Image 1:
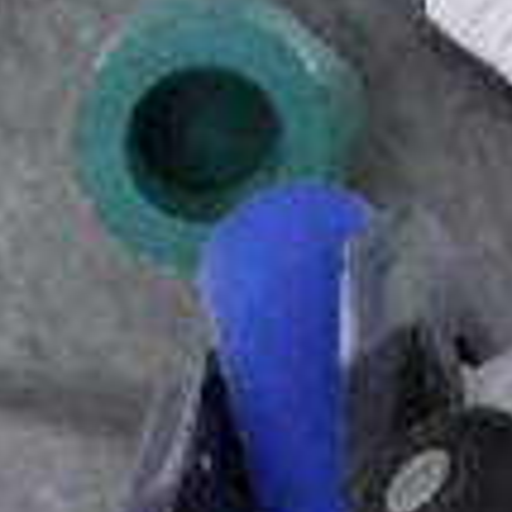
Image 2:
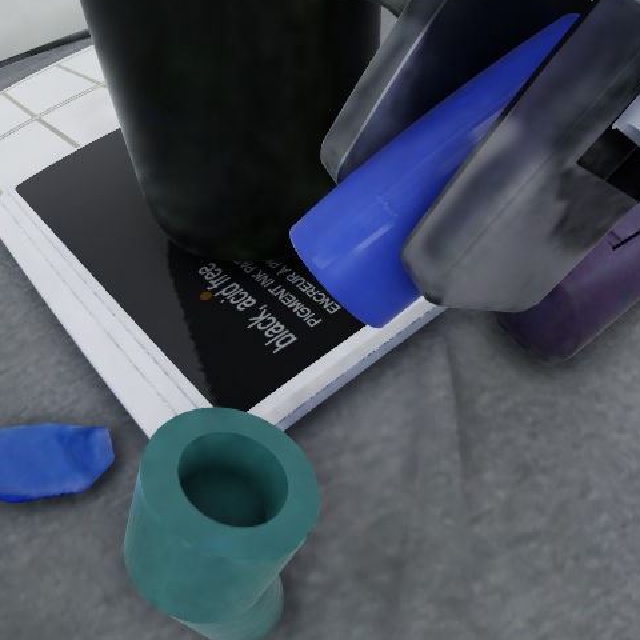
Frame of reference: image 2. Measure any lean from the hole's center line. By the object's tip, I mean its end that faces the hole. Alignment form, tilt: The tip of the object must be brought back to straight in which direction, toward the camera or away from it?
The tip must be brought back 13° away from the camera.

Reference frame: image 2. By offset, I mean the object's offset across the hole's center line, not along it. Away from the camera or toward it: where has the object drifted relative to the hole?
Away from it

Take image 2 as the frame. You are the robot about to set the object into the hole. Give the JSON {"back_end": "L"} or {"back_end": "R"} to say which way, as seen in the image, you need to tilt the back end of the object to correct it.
{"back_end": "L"}

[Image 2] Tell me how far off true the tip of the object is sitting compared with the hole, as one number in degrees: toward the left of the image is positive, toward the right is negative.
21°
